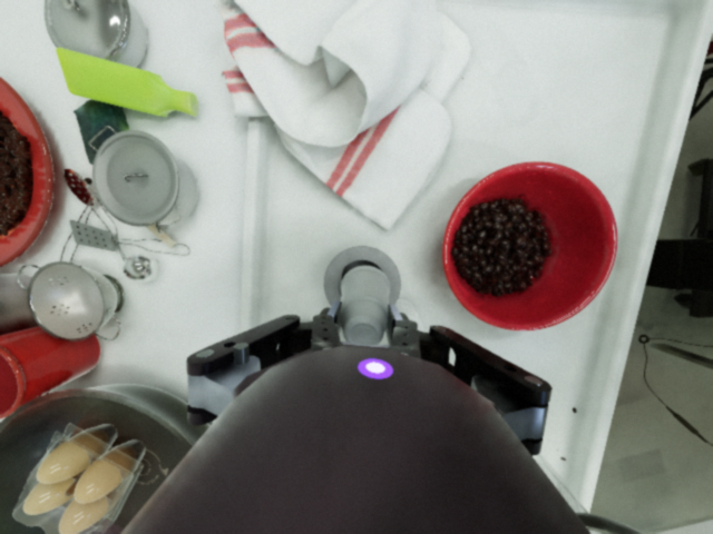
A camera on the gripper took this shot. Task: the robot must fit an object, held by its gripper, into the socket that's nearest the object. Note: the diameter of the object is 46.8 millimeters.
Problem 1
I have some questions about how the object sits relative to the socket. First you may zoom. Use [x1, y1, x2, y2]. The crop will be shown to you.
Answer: [300, 250, 420, 370]
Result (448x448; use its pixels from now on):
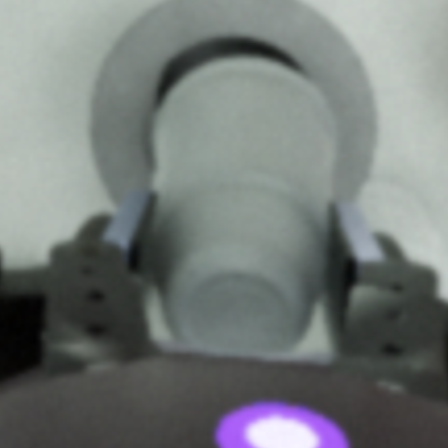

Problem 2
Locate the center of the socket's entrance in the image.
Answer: [232, 128]

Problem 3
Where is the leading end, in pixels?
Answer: [244, 140]

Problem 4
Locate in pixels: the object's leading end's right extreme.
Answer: [336, 141]

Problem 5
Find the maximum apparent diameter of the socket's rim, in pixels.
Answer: 185 px

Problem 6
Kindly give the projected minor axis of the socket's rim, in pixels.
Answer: 181 px

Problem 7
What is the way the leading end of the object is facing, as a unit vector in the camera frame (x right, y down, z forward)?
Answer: [0.06, -0.36, 0.93]

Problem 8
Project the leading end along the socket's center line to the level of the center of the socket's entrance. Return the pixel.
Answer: [244, 131]

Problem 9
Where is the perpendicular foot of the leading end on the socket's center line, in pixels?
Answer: [231, 136]

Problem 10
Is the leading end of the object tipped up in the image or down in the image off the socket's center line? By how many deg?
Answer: up, 15°

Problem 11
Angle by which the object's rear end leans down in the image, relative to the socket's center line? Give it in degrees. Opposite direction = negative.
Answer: 15

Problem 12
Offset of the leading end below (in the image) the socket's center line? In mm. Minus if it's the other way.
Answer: 1
